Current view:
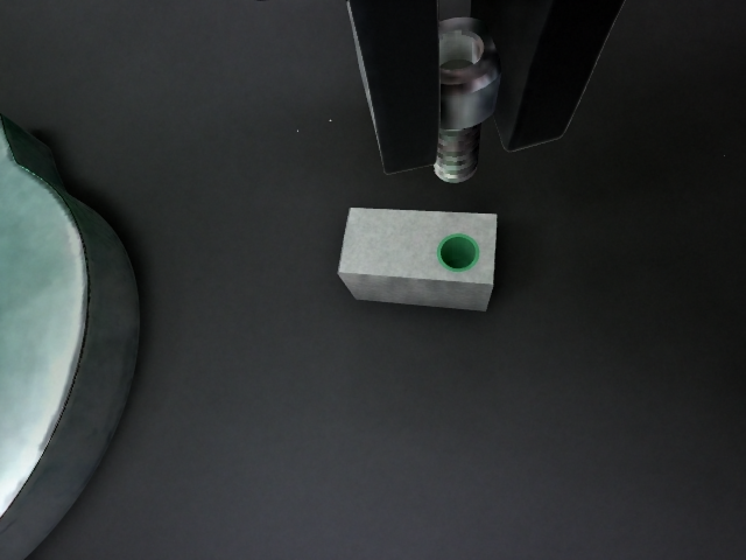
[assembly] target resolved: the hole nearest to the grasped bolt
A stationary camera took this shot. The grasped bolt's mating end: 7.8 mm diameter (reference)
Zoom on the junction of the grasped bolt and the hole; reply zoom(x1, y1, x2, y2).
zoom(280, 0, 660, 380)
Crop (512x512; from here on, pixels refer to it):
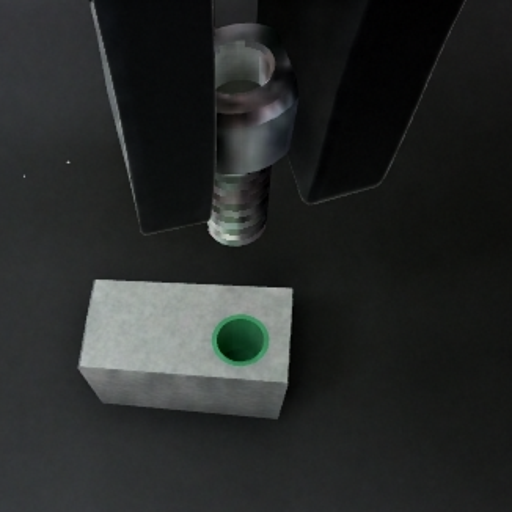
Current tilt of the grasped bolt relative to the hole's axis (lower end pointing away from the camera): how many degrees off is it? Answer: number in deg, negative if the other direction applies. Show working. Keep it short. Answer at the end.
If it were straight, the grasped bolt would be seen about 35° from end-on
It's seen about 35° from end-on
Its top leans 35 - 35 = 0°
Answer: 0
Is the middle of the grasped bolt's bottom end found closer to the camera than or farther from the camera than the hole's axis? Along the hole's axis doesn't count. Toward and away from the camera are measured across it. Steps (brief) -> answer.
Lower end at [236, 220], hole at [240, 339]
Gap along the axis ≈ 31.2 mm
Pushed straight in, it lands at [234, 321]
Its miss has a component of 18.8 px farther from the camera
Scale that way ≈ 4.96 px/mm
Offset = 18.8 / 4.96 = 3.8 mm
Answer: farther
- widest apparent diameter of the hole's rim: 48 px
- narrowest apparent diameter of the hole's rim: 43 px
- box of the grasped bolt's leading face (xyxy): [206, 196, 267, 246]
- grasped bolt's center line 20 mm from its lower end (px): [237, 102]
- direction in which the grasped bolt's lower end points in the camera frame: [0.18, 0.34, 0.92]
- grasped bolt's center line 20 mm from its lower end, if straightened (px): [238, 102]
